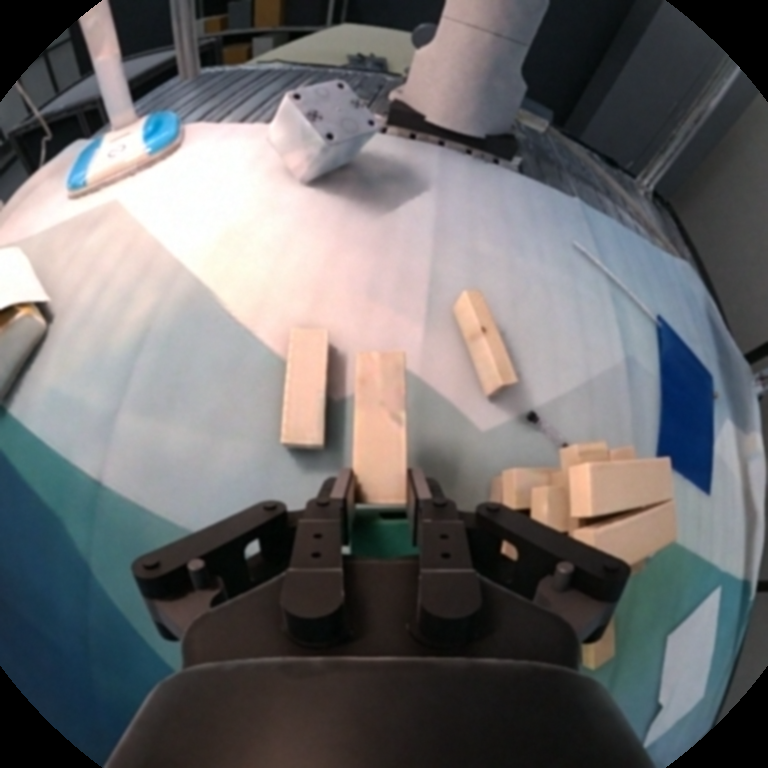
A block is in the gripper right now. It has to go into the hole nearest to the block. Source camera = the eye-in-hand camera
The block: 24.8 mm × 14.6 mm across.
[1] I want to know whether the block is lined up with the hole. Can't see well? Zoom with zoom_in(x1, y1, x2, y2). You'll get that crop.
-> zoom_in(230, 320, 480, 570)
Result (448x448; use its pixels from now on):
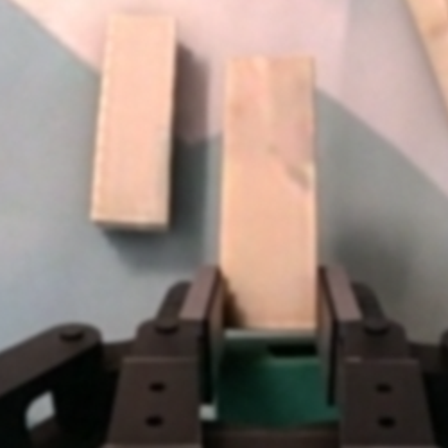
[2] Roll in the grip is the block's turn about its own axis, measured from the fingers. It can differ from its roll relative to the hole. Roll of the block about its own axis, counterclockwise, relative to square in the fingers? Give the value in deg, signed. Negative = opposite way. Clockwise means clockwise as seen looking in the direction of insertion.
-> -5
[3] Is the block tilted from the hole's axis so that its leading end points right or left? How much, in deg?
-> 1 degree right
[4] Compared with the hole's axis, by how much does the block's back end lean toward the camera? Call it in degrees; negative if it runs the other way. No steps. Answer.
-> -11
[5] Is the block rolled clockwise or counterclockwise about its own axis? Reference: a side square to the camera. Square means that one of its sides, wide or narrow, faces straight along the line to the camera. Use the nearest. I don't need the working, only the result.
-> clockwise
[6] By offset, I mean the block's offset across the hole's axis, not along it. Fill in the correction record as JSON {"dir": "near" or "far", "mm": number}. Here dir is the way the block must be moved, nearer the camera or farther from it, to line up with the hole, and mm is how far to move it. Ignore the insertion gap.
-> {"dir": "far", "mm": 4.8}
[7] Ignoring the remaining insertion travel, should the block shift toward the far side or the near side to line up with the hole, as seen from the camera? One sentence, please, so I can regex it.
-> It should shift toward the far side.
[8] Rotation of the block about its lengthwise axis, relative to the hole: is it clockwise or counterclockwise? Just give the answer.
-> clockwise
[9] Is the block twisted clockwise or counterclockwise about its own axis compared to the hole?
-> clockwise
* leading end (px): (269, 329)
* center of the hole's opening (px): (316, 349)
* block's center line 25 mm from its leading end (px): (270, 236)
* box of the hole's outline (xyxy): [265, 341, 370, 358]
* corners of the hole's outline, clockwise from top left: (265, 344), (353, 341), (370, 354), (273, 358)
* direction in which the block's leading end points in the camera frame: [-0.01, 0.94, -0.35]
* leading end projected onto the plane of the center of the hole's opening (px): (269, 353)
